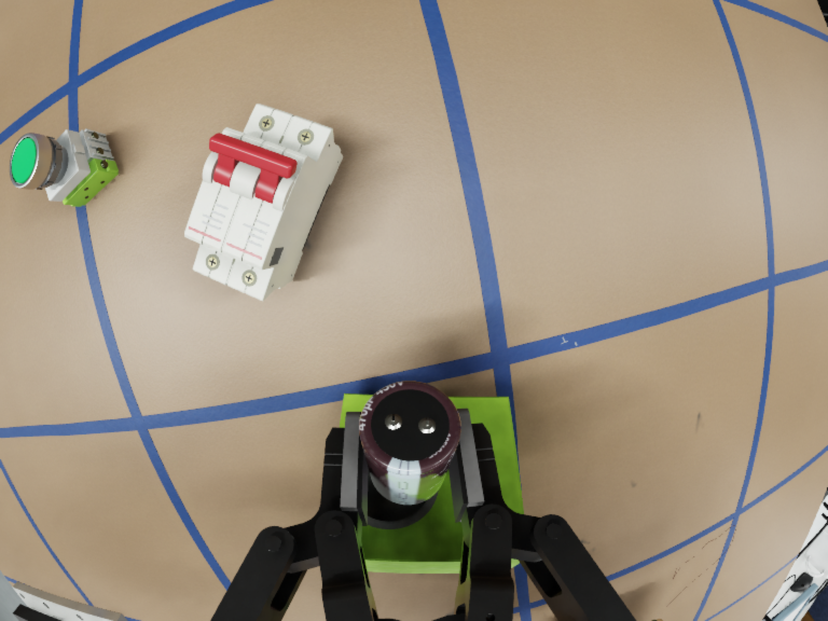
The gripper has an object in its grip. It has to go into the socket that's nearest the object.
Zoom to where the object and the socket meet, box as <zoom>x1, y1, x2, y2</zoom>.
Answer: <zoom>290, 330, 490, 530</zoom>
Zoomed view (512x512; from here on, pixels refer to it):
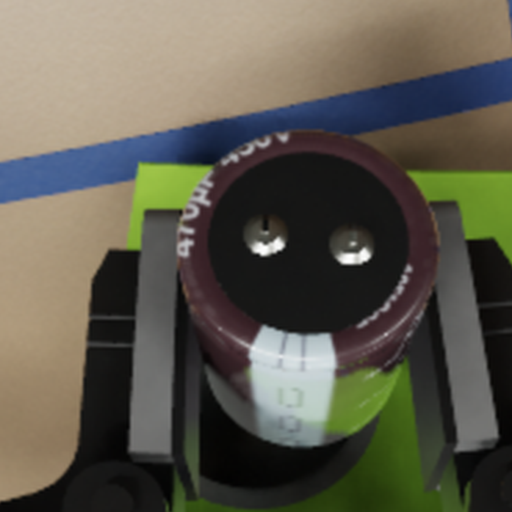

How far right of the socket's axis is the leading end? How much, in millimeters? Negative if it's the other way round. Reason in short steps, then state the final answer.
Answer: Leading end at (301,357), socket at (255,390)
Gap along the axis ≈ 11.9 mm
Pushed straight in, it lands at (301,383)
Its miss has a component of 46.6 px right
Scale that way ≈ 5.91 px/mm
Offset = 46.6 / 5.91 = 7.9 mm
Answer: 7.9

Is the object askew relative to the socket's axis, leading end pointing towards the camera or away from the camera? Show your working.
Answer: If it were straight, the object would be seen about 23° from end-on
It's seen about 16° from end-on
Its back end leans 23 - 16 = 7° towards the camera, so its leading end points away from the camera
Answer: Away
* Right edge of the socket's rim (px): (360,385)
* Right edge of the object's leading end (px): (397,352)
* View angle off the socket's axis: 21°
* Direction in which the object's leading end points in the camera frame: [-0.03, 0.63, 0.78]
